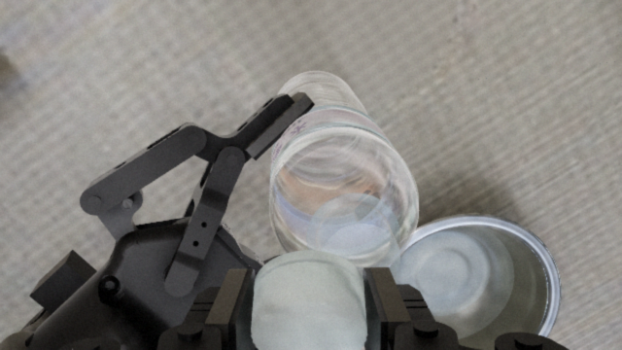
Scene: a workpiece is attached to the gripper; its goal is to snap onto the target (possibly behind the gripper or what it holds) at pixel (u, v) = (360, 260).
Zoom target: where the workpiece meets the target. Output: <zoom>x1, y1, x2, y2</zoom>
<zoom>180, 60, 470, 350</zoom>
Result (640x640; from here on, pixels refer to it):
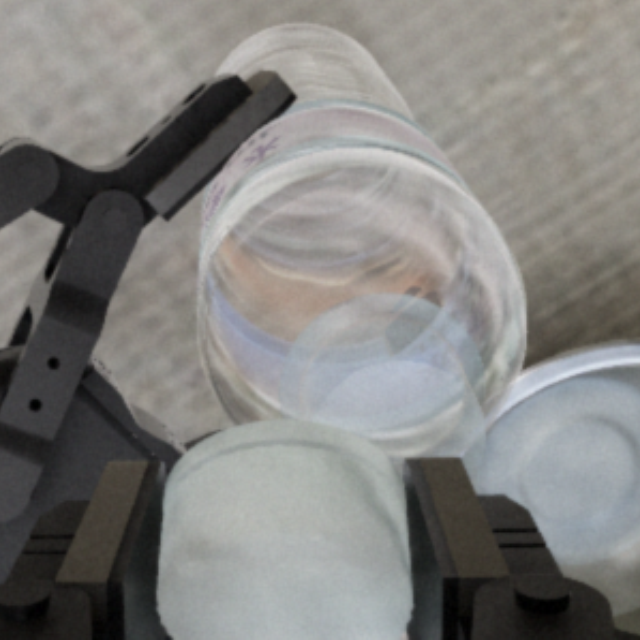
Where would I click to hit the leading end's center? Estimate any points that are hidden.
[284, 504]
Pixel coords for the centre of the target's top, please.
[397, 442]
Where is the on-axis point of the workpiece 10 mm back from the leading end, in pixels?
[283, 570]
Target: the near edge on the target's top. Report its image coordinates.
[381, 360]
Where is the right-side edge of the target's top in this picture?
[486, 423]
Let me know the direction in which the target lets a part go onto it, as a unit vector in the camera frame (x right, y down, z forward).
[-0.06, -0.32, 0.95]
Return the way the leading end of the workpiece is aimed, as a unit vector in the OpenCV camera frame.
[0.01, -0.63, 0.78]
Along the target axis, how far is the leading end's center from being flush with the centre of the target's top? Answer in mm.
17 mm
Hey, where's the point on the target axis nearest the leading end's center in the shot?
[417, 505]
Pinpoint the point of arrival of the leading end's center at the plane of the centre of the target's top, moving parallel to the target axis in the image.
[277, 440]
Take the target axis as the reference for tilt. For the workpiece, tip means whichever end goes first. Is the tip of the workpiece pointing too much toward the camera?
Yes
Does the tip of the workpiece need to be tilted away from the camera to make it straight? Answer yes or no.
yes
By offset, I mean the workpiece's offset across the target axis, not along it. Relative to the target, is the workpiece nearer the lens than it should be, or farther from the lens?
Nearer
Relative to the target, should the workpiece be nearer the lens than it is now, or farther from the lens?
Farther
